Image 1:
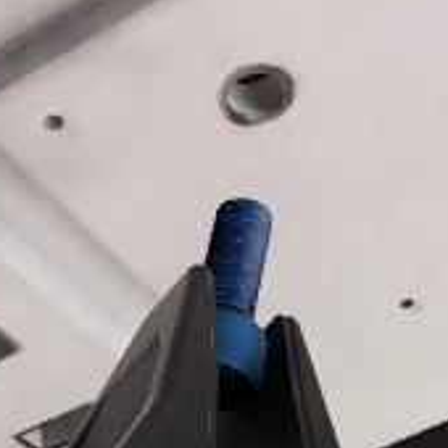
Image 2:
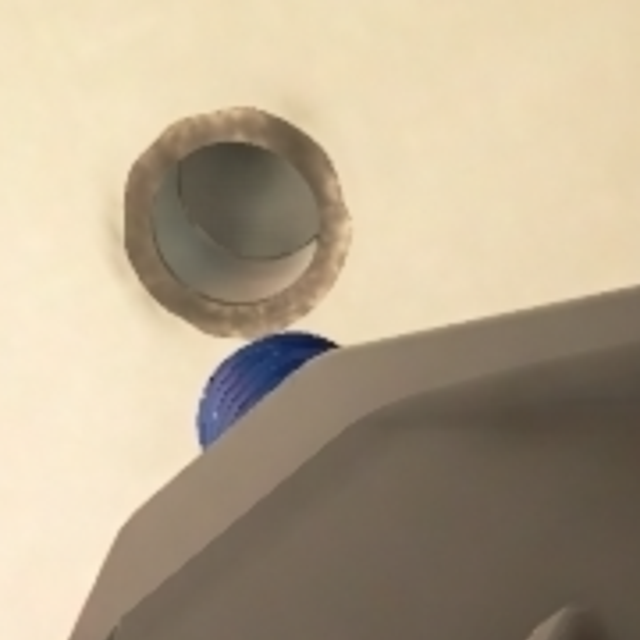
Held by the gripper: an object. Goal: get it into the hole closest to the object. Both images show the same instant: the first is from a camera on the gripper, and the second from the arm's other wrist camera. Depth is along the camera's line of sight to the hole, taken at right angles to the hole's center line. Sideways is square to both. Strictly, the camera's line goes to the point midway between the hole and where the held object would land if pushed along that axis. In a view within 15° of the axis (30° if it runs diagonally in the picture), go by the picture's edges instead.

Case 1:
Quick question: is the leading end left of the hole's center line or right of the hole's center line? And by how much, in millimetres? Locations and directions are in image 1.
left, 6 mm
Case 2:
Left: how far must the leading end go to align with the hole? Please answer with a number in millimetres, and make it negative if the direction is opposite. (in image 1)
-6
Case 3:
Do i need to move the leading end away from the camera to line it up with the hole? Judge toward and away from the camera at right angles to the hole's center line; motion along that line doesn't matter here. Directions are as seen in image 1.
yes
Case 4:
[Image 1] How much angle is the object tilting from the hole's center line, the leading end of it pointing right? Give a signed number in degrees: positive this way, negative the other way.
19
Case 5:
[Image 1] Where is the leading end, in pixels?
[244, 216]
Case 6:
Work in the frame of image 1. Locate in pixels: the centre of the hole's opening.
[256, 95]
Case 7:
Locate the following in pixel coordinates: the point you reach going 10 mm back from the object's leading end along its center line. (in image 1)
[232, 272]
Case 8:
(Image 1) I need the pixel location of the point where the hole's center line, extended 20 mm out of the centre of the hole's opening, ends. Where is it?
[278, 182]
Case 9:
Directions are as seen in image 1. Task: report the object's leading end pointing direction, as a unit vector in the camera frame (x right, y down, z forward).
[0.18, -0.75, 0.63]
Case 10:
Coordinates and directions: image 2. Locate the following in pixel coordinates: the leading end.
[283, 413]
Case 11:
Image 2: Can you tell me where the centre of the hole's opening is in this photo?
[234, 224]
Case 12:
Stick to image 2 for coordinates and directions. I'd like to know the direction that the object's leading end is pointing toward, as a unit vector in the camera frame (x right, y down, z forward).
[-0.12, -0.29, 0.95]
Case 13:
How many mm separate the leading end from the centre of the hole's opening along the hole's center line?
26 mm
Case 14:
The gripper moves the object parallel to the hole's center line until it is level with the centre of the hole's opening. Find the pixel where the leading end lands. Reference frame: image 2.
[343, 245]
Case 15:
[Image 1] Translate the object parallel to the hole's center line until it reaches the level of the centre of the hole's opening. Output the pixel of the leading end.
[218, 97]
